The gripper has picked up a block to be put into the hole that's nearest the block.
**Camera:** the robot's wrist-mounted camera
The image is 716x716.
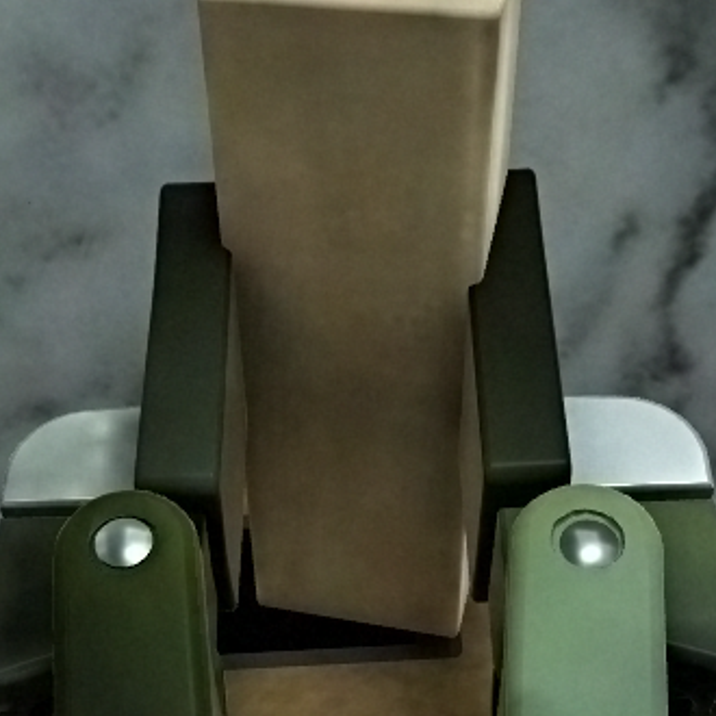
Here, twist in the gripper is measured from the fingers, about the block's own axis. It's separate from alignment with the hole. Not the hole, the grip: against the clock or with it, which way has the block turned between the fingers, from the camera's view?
with
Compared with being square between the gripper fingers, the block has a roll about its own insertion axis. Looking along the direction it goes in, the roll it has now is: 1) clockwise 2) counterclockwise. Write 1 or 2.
1
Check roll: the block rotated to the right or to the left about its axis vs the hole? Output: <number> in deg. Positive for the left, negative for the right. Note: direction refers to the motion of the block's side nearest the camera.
16
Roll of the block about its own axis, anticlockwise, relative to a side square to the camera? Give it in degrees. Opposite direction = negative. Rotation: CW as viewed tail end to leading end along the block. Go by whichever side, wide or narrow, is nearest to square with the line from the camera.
-13
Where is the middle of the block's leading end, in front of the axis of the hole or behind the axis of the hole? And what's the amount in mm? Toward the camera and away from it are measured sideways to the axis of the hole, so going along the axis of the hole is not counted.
2 mm in front
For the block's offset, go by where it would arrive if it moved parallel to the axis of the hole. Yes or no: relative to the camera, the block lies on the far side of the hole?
No
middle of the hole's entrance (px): (304, 585)
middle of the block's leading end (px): (368, 577)
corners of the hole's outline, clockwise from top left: (186, 532), (417, 518), (432, 643), (183, 656)
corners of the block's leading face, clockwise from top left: (287, 518), (478, 547), (457, 641), (256, 607)
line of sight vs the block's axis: 41°
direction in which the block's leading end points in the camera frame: [0.08, 0.64, 0.76]
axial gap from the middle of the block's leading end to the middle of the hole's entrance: 3 mm
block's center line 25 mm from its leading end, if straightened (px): (366, 425)
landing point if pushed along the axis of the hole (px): (368, 593)
